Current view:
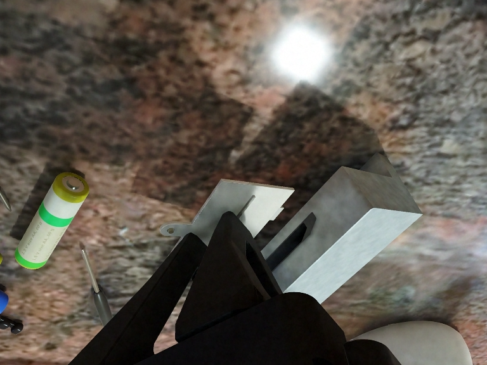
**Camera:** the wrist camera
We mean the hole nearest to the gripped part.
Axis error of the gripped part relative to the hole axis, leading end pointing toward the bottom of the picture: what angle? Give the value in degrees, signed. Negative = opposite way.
1.7
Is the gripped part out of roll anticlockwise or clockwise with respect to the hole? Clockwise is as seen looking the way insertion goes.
clockwise
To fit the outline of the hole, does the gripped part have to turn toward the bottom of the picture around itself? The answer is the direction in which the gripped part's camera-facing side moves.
no
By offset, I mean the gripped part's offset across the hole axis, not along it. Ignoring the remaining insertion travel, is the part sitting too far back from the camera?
No.
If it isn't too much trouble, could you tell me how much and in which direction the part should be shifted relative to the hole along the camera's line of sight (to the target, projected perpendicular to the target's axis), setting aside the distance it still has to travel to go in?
2.6 mm away from the camera
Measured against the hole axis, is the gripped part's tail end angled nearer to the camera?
no
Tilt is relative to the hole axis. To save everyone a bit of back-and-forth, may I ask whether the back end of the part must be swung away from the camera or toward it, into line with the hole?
Toward
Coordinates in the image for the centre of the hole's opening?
x=261, y=273
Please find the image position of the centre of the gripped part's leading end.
x=260, y=234
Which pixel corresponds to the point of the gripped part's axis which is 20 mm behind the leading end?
x=218, y=231
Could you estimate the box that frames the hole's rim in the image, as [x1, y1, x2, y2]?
[222, 223, 304, 313]
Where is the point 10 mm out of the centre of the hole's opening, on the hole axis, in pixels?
x=244, y=274
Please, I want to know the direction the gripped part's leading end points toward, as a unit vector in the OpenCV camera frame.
[0.84, 0.11, 0.54]
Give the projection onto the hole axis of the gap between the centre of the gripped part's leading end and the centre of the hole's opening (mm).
3.3
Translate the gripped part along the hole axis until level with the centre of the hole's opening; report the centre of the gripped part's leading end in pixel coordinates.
x=265, y=234
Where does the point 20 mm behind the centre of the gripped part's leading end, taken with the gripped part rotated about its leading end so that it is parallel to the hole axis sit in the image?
x=224, y=233
